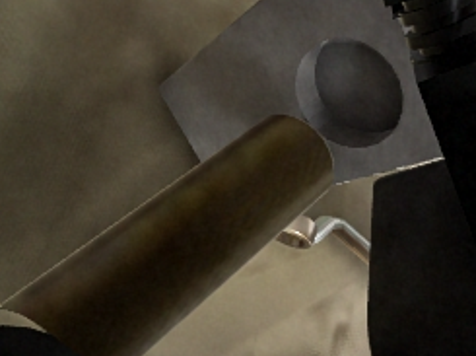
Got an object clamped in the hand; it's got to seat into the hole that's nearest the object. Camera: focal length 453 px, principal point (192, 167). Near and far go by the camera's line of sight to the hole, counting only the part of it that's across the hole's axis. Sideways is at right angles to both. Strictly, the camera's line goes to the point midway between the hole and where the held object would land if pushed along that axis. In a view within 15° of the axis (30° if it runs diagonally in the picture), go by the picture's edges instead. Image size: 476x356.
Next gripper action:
Swing the object's tail end 5.8° toward the camera, pivoting on its leading end. Shift the object 5 mm up in the image and 18 mm toward the camera. Then push it straight in.
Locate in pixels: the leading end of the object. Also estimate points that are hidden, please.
(298, 152)
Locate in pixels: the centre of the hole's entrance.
(344, 95)
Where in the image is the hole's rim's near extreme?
(388, 61)
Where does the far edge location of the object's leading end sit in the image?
(277, 167)
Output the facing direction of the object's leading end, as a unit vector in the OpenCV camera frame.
[0.73, -0.51, 0.46]
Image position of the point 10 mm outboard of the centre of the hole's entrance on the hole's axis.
(325, 109)
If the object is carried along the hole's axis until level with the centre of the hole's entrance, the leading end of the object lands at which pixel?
(317, 137)
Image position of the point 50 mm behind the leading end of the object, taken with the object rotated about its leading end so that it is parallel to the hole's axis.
(180, 243)
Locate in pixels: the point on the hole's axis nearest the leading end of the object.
(325, 110)
